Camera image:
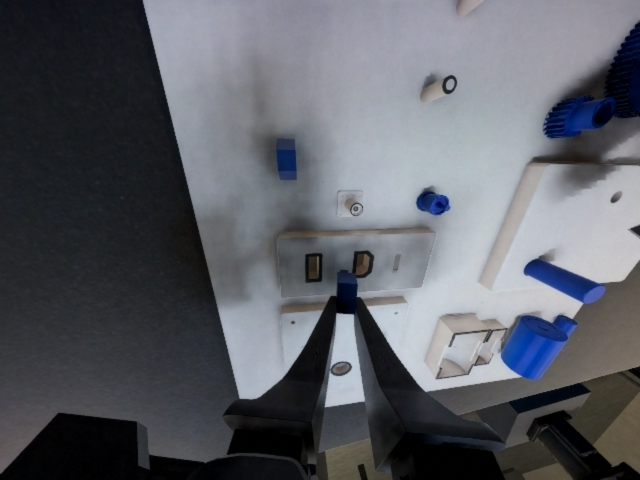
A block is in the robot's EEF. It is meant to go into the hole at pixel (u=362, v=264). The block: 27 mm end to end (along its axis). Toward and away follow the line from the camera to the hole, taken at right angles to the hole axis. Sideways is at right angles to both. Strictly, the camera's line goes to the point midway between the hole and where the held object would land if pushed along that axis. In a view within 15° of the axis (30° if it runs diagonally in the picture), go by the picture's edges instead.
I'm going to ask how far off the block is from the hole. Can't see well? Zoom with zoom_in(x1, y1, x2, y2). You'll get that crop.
zoom_in(270, 240, 370, 340)
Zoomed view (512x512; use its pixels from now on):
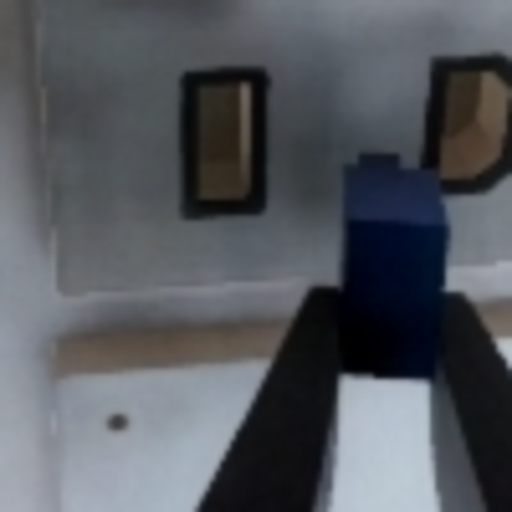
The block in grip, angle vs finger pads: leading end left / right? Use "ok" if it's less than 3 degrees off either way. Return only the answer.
ok
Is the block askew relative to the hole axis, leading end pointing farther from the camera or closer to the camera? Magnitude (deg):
15 degrees farther
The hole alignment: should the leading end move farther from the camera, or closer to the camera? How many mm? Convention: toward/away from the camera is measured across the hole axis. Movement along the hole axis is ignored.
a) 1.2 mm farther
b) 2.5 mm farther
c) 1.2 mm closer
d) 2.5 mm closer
d
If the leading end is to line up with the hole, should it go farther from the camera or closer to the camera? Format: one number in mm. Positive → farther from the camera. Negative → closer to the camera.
-2.5
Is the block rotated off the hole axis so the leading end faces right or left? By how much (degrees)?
6 degrees right
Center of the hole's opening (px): (475, 127)
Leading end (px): (382, 206)
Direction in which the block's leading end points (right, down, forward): [0.08, -0.23, 0.97]
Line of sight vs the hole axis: 37 degrees
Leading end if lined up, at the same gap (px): (483, 138)
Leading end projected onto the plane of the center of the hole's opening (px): (377, 194)
